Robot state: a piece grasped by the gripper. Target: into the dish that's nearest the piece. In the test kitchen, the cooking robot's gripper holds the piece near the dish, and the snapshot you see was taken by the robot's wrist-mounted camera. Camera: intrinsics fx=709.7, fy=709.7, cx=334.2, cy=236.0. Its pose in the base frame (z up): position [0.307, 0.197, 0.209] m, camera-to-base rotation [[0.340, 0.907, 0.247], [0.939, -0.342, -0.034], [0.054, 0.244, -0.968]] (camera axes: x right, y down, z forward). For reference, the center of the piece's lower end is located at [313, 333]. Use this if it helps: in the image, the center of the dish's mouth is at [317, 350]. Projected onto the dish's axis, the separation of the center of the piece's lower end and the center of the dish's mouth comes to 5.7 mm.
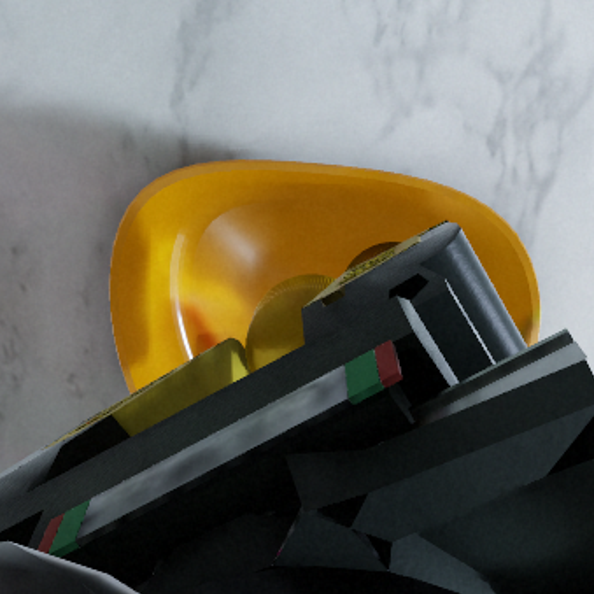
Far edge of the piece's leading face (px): [317, 391]
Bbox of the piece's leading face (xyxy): [251, 274, 375, 391]
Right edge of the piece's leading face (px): [375, 331]
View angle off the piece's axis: 21.3°
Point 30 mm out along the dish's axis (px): [321, 407]
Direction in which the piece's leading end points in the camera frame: [0.04, -0.23, 0.97]
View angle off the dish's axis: 23.3°
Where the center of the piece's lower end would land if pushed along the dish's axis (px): [312, 325]
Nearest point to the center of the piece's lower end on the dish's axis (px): [318, 359]
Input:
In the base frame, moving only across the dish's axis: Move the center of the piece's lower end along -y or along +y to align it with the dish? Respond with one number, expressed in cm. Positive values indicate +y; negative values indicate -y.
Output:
-0.1
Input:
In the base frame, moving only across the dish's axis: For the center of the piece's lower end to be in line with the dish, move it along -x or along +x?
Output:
+x
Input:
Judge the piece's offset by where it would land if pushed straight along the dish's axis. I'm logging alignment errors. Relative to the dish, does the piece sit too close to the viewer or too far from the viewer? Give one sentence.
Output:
It sits too close to the viewer.
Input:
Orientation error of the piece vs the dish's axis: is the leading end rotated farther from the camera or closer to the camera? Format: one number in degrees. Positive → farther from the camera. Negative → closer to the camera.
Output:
1.3
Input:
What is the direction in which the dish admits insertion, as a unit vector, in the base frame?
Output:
[0.00, 0.00, -1.00]
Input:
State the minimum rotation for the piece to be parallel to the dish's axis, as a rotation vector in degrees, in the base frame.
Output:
[-5, 3, 0]
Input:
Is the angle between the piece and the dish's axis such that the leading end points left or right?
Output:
Right
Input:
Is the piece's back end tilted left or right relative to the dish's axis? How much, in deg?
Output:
Left, 5.3°
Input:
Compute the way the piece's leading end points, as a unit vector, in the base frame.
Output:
[0.05, 0.08, -1.00]
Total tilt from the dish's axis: 5.5°
